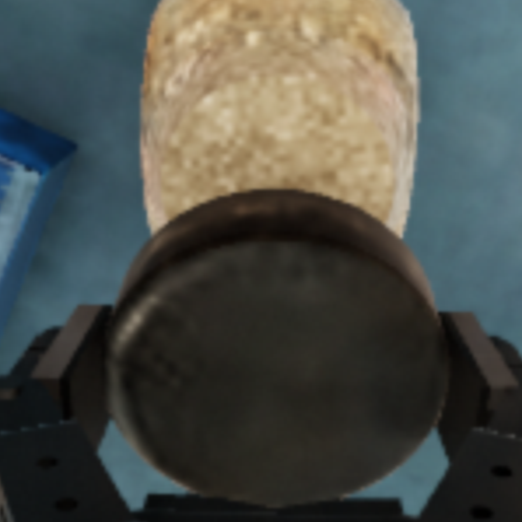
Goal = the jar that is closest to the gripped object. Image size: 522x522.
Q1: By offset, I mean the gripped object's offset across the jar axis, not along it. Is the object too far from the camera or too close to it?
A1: Too far from the camera, by 19 mm.
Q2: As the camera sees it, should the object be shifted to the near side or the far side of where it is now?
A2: the near side
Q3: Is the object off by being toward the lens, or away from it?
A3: Away from the lens, 19 mm.
